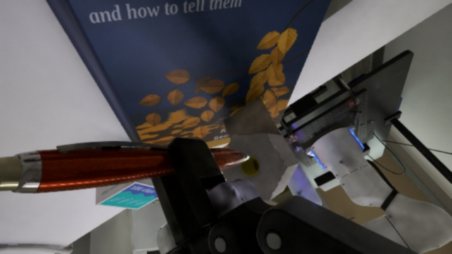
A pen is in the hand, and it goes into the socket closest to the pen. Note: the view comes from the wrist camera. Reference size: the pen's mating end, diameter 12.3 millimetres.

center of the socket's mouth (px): [249, 166]
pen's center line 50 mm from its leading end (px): [209, 159]
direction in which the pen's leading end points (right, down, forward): [0.52, 0.09, 0.85]
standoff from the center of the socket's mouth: 15 mm
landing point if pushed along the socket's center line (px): [254, 155]
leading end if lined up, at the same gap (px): [242, 167]

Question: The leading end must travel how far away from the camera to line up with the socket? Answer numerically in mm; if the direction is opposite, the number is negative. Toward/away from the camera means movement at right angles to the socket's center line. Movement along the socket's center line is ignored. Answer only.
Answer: 6

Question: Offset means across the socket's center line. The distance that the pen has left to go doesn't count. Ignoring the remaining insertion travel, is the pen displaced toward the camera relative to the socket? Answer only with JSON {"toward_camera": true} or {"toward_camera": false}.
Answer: {"toward_camera": true}

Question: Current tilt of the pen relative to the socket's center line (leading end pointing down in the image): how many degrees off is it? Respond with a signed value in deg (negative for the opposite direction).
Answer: 1
